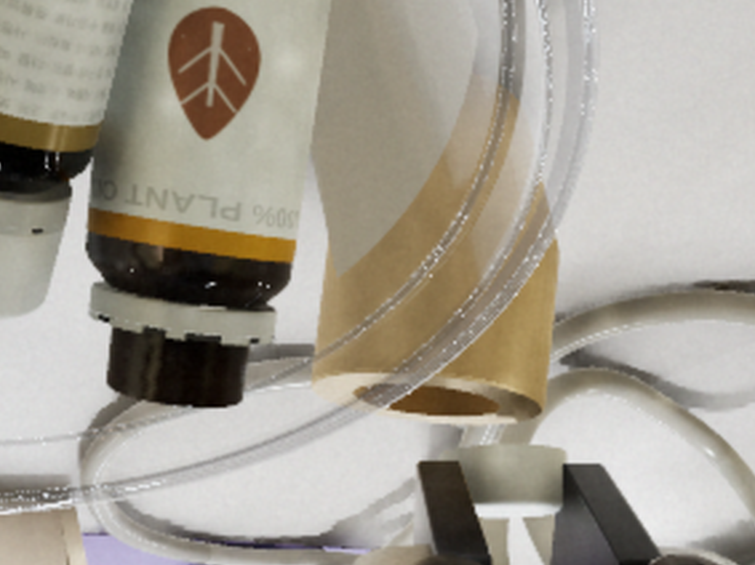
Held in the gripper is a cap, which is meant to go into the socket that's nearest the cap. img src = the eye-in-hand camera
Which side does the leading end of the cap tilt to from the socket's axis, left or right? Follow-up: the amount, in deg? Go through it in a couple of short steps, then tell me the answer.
Leading end at [502, 454]
10 mm back along its center line: [503, 511]
If it were straight, that would be at [497, 511]
The difference has a component of 6.7 px right
At about 5.86 px/mm, that's 6.7 / 5.86 = 1.1 mm
Its rear end leans asin(1.1 / 10) = 6° that way, so its leading end points left
Answer: left, 6°
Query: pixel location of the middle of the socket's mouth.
[426, 401]
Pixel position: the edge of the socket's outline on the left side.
[353, 394]
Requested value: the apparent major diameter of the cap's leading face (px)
127 px
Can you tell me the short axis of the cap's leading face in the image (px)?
20 px
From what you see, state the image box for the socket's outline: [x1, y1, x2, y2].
[352, 383, 499, 416]
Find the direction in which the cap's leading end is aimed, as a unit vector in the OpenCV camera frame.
[0.00, -0.99, 0.12]
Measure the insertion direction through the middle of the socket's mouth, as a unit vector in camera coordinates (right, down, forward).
[0.12, -0.99, 0.10]
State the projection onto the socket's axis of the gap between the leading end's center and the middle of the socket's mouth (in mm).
8.1 mm
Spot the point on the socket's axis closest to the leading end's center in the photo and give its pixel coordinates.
[421, 446]
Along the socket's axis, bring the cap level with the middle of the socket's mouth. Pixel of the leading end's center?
[507, 408]
